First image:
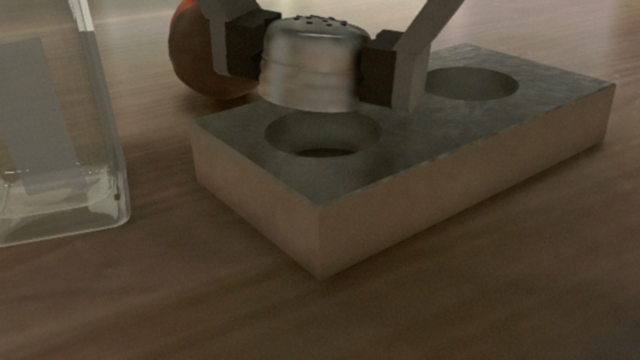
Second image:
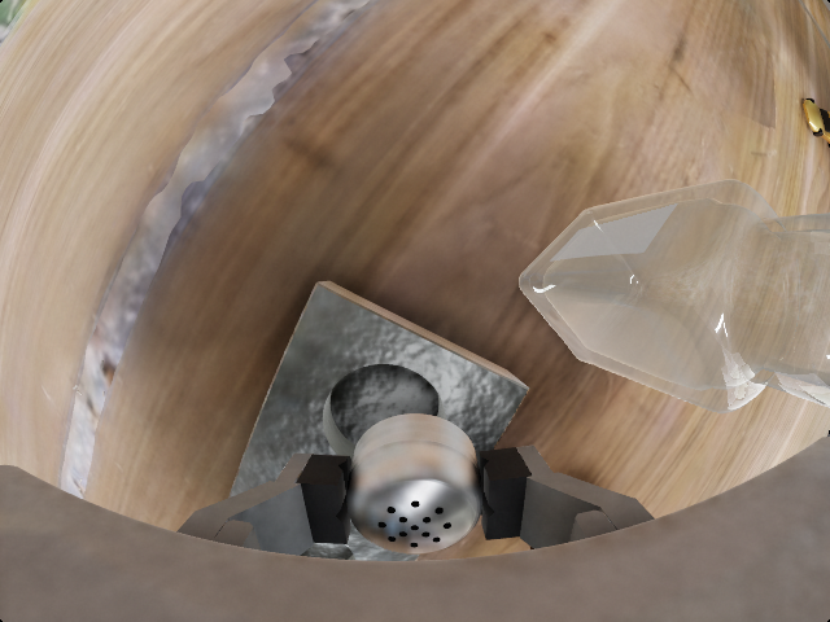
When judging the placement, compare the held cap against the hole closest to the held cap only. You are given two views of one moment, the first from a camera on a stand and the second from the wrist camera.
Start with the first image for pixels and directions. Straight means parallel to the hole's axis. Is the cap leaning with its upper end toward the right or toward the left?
Its upper end is leaning toward the right.
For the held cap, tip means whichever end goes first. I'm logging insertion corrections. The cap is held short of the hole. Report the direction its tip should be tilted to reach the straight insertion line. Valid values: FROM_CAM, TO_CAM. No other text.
FROM_CAM
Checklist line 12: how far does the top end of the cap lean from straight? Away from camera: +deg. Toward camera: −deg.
6°
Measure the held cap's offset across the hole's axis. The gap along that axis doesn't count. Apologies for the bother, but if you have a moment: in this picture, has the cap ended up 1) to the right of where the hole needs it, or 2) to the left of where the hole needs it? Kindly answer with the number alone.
2
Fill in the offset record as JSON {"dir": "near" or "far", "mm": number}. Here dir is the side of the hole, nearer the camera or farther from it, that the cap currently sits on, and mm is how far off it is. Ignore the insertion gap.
{"dir": "far", "mm": 12}
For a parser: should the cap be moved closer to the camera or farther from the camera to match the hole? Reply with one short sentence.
It should be moved closer to the camera.
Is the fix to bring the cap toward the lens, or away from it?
Toward the lens, 12 mm.
